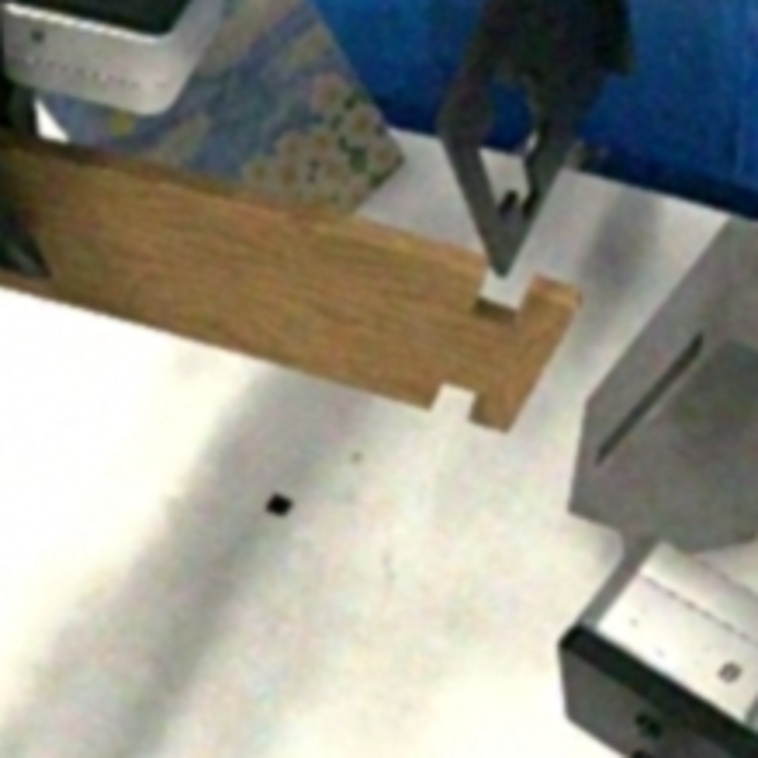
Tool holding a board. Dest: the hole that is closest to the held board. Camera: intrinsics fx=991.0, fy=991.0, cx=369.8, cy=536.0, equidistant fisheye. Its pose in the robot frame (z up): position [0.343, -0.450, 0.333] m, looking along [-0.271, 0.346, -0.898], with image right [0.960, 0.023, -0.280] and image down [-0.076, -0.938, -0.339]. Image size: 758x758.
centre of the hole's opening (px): [645, 404]
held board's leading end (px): [543, 368]
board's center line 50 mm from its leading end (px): [379, 316]
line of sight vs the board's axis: 80.9 degrees
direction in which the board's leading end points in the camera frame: [0.96, 0.29, 0.04]
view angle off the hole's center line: 72.0 degrees
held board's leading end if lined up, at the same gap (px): [545, 365]
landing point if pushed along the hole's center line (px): [642, 406]
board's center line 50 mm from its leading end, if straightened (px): [382, 309]
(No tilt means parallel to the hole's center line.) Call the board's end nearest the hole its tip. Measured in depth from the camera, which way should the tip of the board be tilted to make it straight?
Away from the camera
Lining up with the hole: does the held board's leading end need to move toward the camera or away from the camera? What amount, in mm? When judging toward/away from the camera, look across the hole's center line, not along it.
Unclear from this view: probably between 13.0 mm toward and 1.0 mm away. I'd look again from closer, or from another side.
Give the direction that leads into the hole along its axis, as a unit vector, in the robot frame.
[0.85, -0.24, -0.46]
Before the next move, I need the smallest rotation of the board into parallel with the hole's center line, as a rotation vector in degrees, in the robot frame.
[1, 3, -1]
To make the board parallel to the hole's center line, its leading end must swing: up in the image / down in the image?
down
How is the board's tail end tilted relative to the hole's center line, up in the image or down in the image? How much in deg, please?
down, 2.5 degrees
